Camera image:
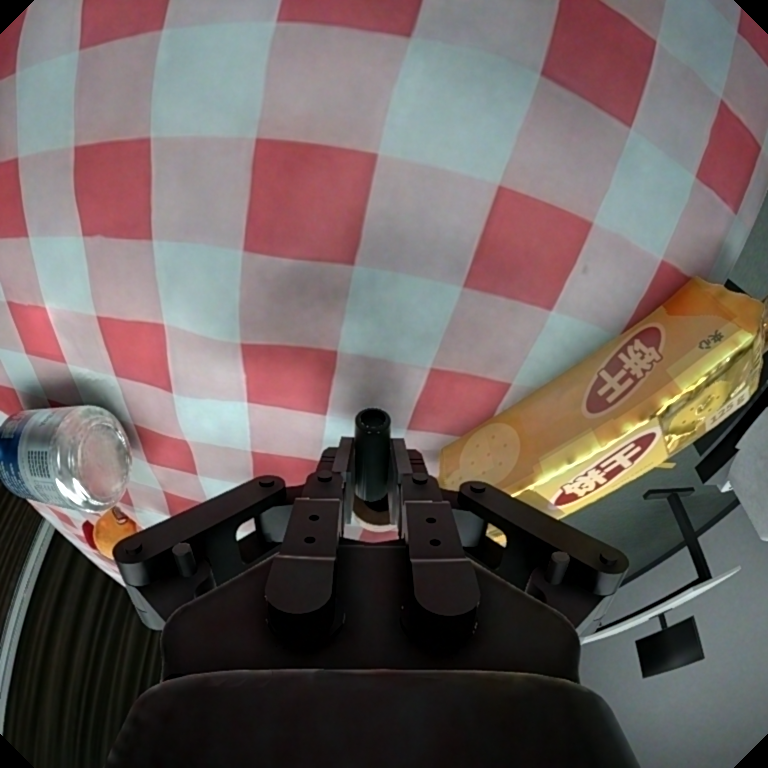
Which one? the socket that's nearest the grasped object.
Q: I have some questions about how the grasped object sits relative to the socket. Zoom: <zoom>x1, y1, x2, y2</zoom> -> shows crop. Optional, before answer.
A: <zoom>320, 390, 450, 520</zoom>
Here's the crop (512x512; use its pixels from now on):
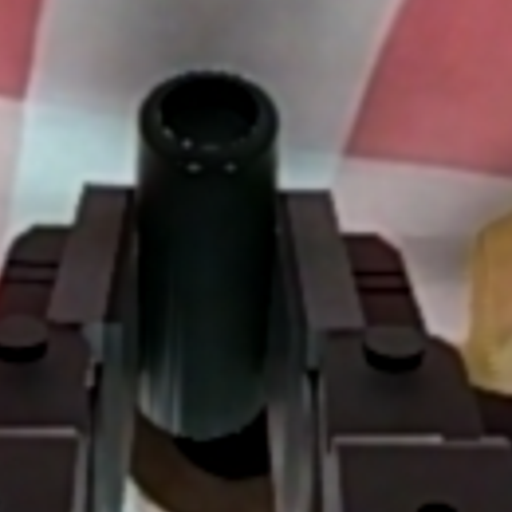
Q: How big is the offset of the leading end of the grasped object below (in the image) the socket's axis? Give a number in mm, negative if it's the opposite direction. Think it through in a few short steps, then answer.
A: Leading end at (201, 384), socket at (237, 411)
Gap along the axis ≈ 15.2 mm
Pushed straight in, it lands at (200, 416)
Its miss has a component of 5.0 px down in the image
Scale that way ≈ 7.46 px/mm
Offset = 5.0 / 7.46 = 0.7 mm
Answer: 0.7
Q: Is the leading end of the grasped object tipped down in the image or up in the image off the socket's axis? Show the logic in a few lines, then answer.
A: Leading end at (201, 384)
30 mm back along its center line: (206, 210)
If it were straight, that would be at (204, 300)
The difference has a component of 97.4 px up in the image
At about 9.24 px/mm, that's 97.4 / 9.24 = 10.5 mm
Its rear end leans asin(10.5 / 30) = 20° that way, so its leading end points down in the image
Answer: Down
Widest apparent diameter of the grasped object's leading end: 137 px
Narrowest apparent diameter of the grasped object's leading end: 109 px
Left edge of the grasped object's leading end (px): (132, 382)
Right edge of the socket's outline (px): (307, 412)
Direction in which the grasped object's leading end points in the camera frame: [-0.04, 0.80, 0.60]
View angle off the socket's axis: 15°
